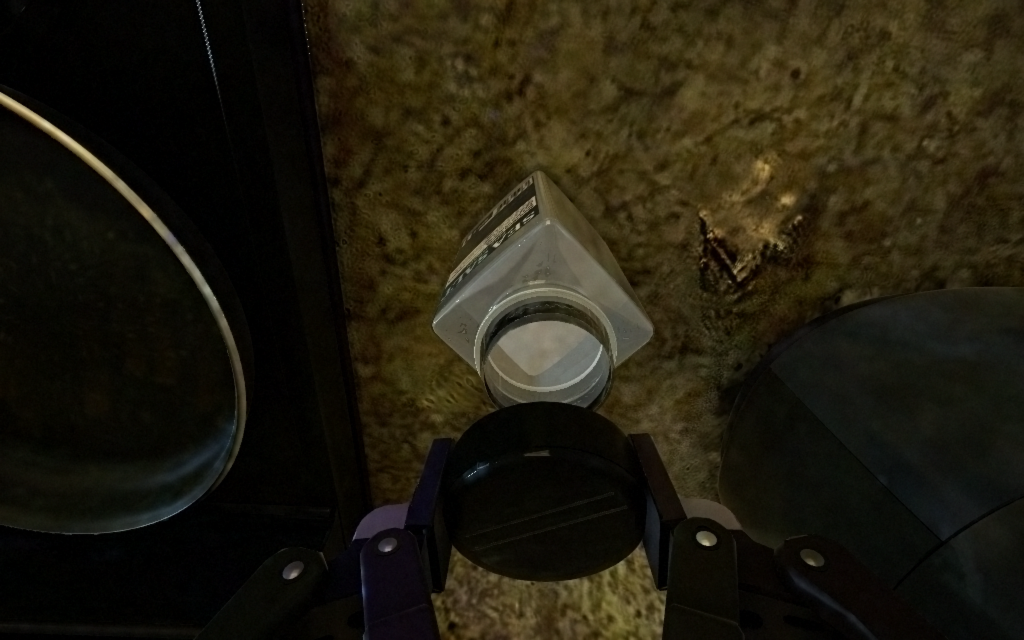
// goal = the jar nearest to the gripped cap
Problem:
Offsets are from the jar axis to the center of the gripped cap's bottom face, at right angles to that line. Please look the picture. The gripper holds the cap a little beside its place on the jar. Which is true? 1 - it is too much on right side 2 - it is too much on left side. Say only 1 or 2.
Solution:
2

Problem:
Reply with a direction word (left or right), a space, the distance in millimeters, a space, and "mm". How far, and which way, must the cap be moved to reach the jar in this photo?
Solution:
right 3.9 mm

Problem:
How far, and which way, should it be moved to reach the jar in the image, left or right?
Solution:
3.9 mm right

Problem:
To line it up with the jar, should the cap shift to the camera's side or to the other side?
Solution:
the camera's side

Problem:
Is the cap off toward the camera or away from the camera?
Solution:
away from the camera

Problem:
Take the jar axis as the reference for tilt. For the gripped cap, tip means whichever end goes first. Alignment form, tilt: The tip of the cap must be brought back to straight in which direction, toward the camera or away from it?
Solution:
The tip must be brought back 5° away from the camera.

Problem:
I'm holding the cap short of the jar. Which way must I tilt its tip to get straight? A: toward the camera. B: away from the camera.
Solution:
B

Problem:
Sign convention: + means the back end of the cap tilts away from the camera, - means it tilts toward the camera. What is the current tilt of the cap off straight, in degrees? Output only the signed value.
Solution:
+5
